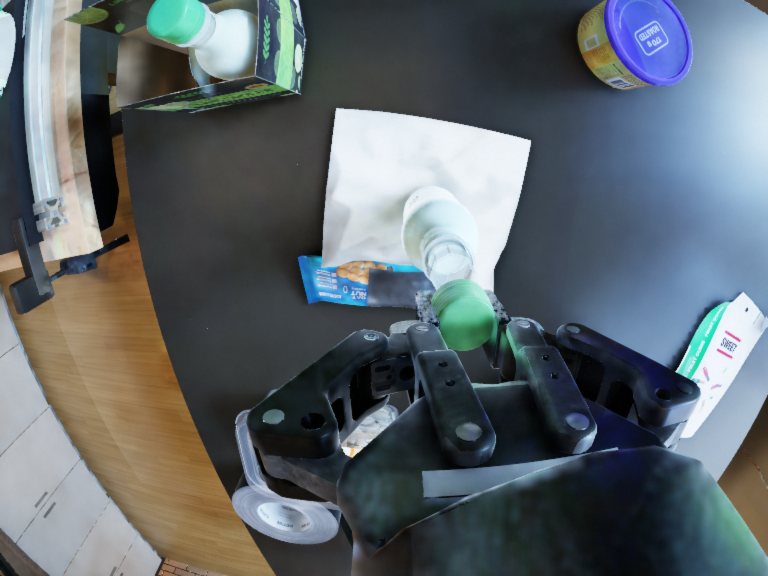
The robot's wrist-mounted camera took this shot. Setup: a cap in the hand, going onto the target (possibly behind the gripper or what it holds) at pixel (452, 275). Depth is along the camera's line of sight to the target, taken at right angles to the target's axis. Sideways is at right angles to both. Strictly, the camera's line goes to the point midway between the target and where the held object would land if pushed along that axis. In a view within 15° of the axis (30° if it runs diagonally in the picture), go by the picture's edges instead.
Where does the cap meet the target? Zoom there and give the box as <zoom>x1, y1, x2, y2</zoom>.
<zoom>360, 220, 520, 380</zoom>
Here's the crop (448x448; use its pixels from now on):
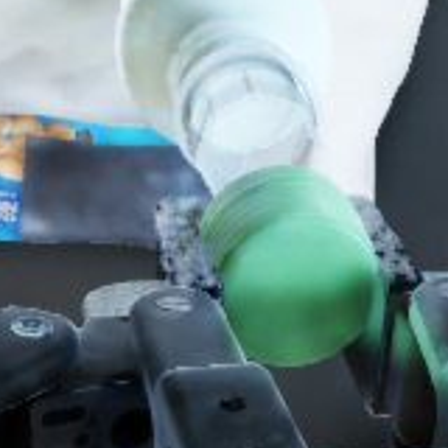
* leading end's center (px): (277, 241)
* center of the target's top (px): (259, 154)
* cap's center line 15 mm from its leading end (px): (295, 287)
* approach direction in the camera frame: [0.07, -0.37, 0.93]
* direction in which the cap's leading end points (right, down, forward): [0.01, -0.40, 0.92]
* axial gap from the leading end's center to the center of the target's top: 6.2 mm
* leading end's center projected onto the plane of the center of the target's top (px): (272, 225)
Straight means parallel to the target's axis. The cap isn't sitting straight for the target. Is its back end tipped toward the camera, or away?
Away
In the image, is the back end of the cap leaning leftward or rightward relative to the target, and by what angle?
Rightward, 2°
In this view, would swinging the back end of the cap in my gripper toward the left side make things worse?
No
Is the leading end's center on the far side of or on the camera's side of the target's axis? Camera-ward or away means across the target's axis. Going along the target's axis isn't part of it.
far side
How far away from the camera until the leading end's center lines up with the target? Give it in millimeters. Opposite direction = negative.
-12.4
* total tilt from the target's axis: 4°
